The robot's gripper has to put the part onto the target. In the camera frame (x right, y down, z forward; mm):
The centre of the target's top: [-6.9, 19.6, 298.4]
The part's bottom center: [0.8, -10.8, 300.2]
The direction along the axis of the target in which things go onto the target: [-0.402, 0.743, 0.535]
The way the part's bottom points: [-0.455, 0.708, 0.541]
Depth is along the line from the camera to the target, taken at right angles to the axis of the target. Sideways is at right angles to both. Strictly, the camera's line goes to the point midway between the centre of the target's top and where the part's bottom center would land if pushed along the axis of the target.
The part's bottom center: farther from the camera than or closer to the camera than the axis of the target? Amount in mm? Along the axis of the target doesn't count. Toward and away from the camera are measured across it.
Farther, 18 mm

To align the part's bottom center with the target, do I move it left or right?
Right

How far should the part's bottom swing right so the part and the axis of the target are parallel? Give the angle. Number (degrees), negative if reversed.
+4
